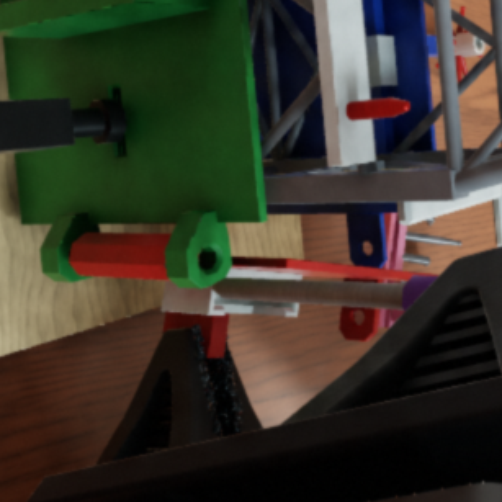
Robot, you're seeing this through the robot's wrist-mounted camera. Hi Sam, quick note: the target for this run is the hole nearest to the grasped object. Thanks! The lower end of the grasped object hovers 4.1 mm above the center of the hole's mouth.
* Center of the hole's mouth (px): [210, 258]
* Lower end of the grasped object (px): [215, 287]
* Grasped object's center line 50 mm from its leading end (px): [329, 293]
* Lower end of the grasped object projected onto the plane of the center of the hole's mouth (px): [205, 286]
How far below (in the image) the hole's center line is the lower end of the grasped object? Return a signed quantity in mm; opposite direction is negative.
8.2
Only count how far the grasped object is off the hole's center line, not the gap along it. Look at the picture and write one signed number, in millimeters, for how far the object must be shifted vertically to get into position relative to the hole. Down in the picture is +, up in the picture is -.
-8.2 mm
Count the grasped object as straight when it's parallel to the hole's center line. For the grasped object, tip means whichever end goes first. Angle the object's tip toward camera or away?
toward
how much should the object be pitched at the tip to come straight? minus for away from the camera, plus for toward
+8°
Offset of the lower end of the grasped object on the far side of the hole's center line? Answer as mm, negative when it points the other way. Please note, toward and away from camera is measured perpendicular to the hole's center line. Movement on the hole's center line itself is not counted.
-0.7
